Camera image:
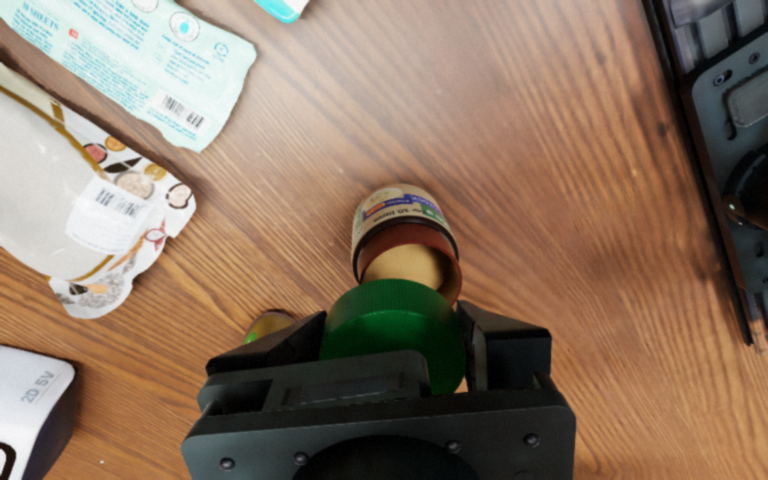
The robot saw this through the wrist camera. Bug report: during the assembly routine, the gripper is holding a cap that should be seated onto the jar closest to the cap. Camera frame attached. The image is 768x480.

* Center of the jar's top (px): (410, 286)
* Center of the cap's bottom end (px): (391, 334)
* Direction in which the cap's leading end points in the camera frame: [0.00, -0.48, 0.88]
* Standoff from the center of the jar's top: 30.3 mm
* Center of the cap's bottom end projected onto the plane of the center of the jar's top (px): (387, 297)
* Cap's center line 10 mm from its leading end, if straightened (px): (393, 348)
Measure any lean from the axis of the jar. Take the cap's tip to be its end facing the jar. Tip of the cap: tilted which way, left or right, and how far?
3.7° to the right
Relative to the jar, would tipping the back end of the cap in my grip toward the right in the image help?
Yes
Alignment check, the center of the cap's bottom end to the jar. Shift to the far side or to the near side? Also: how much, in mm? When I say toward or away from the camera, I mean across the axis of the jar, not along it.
4.7 mm to the near side
